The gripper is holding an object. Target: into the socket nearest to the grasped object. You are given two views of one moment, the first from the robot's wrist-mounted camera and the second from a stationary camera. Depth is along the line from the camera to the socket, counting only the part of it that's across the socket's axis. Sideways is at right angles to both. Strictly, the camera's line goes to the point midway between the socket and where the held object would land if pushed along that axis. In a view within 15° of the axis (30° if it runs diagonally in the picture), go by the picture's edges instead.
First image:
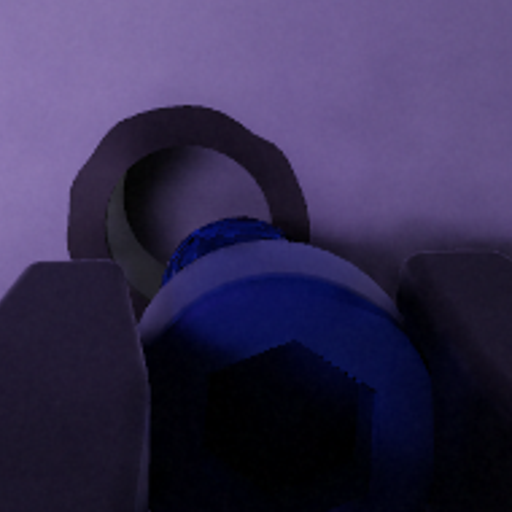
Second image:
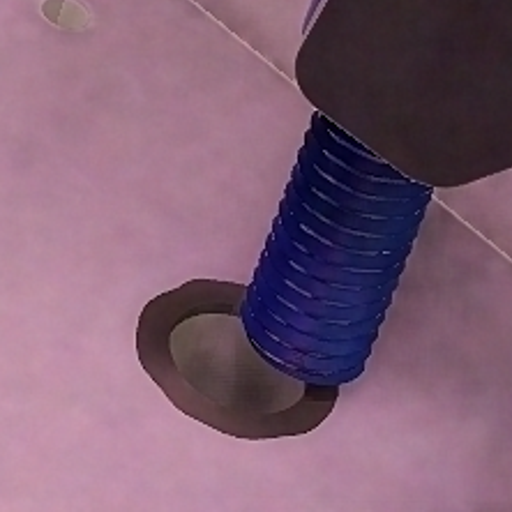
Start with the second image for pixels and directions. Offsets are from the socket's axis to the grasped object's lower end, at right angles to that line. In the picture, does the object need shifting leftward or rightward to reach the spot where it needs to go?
It needs shifting leftward.

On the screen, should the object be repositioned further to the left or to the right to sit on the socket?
It should be repositioned further to the left.

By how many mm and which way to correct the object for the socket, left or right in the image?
3.1 mm left

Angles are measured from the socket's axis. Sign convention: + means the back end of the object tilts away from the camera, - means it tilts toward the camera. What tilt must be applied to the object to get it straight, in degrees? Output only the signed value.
-6.2

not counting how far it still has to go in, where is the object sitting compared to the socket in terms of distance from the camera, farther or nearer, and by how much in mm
farther, 2.8 mm

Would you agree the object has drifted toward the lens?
No

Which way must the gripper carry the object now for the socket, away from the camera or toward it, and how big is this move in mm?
Toward the camera, 2.8 mm.
